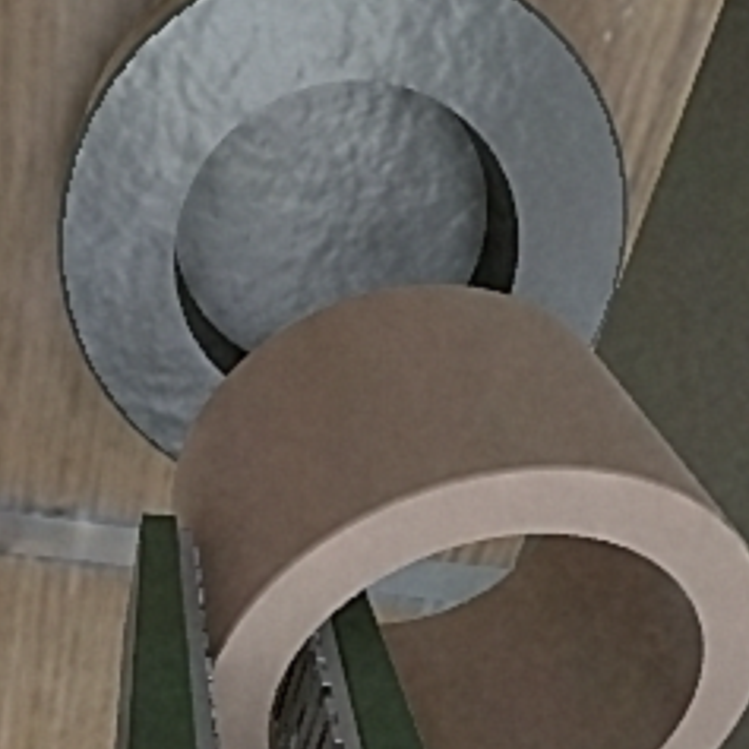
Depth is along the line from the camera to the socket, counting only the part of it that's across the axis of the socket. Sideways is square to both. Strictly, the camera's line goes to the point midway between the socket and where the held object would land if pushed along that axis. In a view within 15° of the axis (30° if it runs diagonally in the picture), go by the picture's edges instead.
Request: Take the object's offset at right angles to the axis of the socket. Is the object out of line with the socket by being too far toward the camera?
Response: No

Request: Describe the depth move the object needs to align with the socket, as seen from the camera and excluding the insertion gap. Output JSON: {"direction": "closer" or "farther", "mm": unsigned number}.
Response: {"direction": "closer", "mm": 10}

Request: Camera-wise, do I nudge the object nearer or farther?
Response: nearer

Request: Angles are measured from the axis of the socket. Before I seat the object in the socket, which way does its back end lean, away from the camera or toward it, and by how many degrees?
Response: Away from the camera, by 6 degrees.

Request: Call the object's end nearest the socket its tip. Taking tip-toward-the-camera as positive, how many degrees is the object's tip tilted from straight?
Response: 6 degrees

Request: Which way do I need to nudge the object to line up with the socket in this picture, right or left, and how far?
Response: Right, 8 mm
